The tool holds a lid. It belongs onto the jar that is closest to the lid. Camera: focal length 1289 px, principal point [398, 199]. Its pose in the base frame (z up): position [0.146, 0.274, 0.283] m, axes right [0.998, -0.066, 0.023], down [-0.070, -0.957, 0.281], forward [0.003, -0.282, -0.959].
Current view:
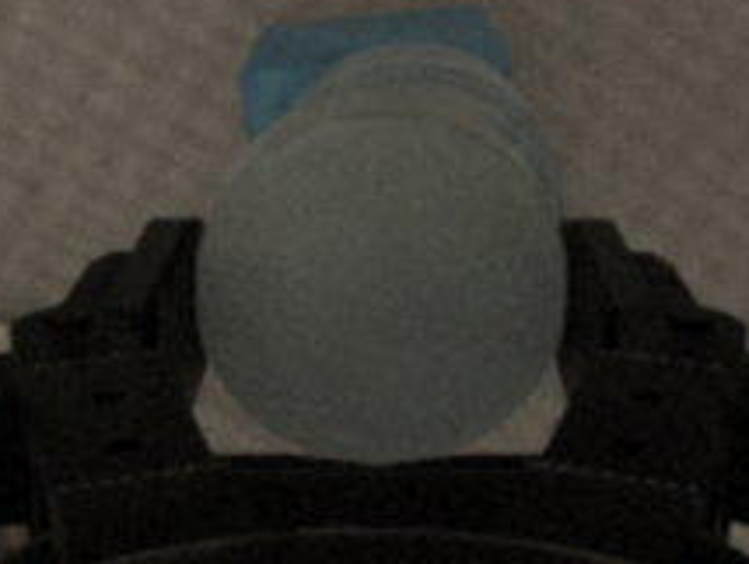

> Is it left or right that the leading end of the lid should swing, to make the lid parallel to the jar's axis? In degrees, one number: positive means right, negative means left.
-0.2

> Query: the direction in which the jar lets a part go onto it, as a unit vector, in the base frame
[0.00, 0.00, -1.00]
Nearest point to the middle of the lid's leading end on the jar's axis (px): [420, 267]

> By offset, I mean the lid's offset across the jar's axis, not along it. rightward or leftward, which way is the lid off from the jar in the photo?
leftward

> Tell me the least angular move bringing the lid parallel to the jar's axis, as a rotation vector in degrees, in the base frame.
[0, 0, 0]
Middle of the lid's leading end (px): [381, 254]
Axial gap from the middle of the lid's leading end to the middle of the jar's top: 12 mm
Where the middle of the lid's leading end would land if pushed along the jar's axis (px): [380, 228]
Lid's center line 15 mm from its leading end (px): [381, 290]
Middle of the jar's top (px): [417, 241]
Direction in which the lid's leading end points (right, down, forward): [-0.02, -0.28, 0.96]

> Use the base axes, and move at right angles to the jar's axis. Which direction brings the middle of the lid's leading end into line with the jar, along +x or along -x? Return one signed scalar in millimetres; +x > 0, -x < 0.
6

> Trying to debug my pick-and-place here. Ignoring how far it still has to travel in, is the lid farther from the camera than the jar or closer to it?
Closer
